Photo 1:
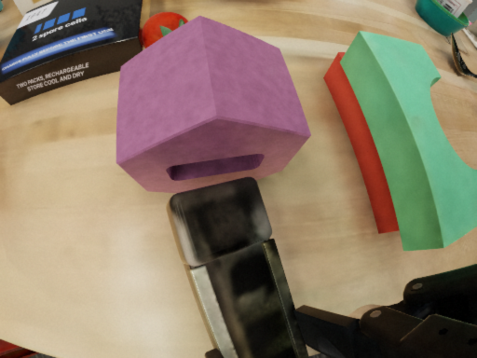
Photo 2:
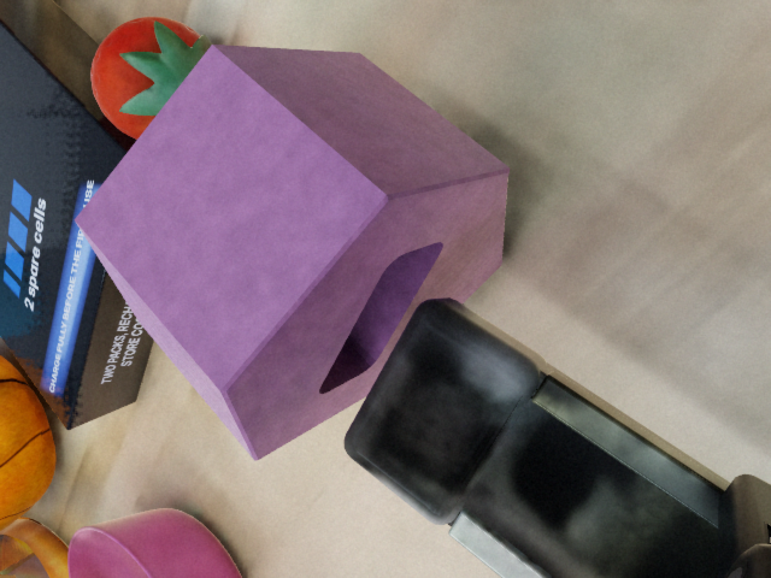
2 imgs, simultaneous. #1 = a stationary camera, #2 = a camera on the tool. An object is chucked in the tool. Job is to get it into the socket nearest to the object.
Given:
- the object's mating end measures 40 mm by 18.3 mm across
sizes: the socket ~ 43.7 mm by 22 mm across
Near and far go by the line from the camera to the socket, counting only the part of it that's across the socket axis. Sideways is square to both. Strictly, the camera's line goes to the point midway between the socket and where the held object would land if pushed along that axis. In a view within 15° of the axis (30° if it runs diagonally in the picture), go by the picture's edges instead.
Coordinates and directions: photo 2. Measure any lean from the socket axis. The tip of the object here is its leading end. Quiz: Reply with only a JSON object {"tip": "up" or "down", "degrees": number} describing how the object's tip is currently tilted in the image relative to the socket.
{"tip": "down", "degrees": 8.6}
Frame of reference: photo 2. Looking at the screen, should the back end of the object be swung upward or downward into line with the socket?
downward
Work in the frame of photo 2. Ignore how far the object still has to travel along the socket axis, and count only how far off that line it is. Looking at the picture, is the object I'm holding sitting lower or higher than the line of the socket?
lower
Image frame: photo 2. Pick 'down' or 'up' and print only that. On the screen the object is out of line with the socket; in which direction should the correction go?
up
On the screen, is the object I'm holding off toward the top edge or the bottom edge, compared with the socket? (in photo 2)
bottom
